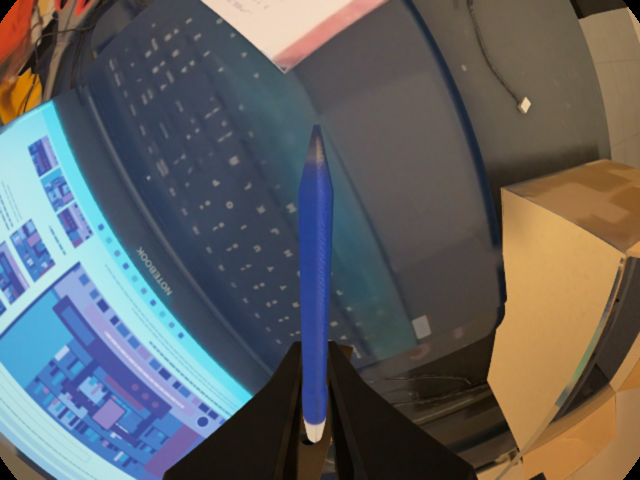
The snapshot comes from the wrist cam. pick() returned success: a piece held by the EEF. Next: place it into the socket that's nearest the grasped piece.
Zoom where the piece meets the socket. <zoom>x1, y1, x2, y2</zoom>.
<zoom>260, 380, 360, 480</zoom>
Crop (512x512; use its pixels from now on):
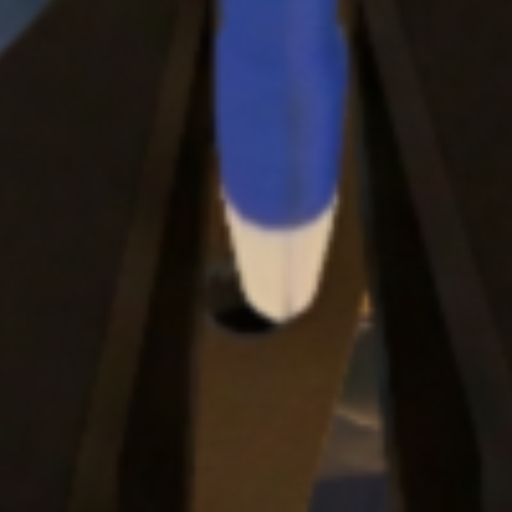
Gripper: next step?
Swing the piece's back end 4° right, pivoting on its leading end. Move the piece 4.0 mm left and 1.4 mm away from the camera. Then push it straight in.
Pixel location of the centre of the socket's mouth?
(248, 297)
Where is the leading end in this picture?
(279, 311)
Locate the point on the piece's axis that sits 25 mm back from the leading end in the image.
(279, 225)
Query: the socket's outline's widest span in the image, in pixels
88 px
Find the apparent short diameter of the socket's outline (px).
72 px
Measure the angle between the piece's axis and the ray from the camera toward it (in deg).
23°
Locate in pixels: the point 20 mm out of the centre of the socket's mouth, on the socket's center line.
(256, 229)
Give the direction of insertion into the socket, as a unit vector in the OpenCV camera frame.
[-0.08, 0.91, 0.40]
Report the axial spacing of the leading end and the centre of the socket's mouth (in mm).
0.3 mm
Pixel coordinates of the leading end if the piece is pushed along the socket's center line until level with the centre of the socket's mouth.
(279, 311)
